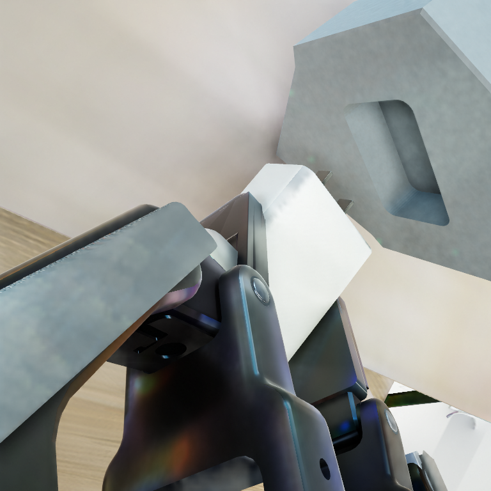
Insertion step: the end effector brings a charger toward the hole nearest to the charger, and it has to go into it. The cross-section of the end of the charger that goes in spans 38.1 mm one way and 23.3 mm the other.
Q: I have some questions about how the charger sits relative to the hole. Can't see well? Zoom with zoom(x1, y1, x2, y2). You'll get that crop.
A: zoom(200, 30, 490, 320)
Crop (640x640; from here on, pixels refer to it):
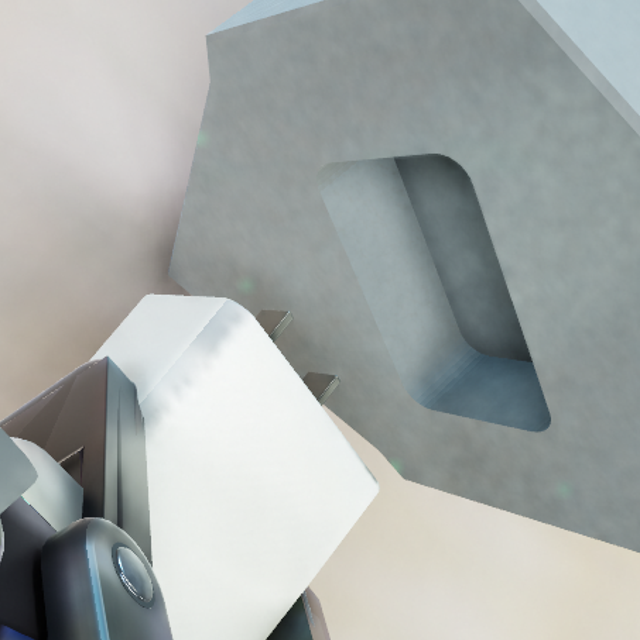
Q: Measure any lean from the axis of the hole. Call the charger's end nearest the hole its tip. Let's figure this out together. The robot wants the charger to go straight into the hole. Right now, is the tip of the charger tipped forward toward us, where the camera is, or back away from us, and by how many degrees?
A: Forward toward us, 3.8 degrees.
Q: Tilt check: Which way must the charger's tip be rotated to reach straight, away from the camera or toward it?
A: The tip must be rotated 3.8° away from the camera.
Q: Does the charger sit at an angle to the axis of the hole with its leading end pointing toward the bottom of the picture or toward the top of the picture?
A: up
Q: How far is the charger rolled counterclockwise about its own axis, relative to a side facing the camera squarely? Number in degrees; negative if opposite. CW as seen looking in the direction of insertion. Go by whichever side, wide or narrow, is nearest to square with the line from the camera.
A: -34.8
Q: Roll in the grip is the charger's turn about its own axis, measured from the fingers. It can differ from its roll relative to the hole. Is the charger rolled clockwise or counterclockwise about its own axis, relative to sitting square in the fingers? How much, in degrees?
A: 1.7° clockwise
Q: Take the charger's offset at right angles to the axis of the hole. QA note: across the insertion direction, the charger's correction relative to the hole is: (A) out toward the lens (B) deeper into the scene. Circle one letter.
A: A
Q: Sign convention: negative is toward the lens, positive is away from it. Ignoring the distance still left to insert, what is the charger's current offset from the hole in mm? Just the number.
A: 16.3
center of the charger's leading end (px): (302, 344)
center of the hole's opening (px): (432, 299)
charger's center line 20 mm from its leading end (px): (215, 454)
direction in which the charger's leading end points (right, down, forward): [0.62, -0.76, 0.18]
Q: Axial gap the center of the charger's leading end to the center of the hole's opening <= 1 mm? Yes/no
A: no
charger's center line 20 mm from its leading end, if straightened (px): (198, 434)
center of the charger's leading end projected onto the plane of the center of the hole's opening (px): (344, 308)
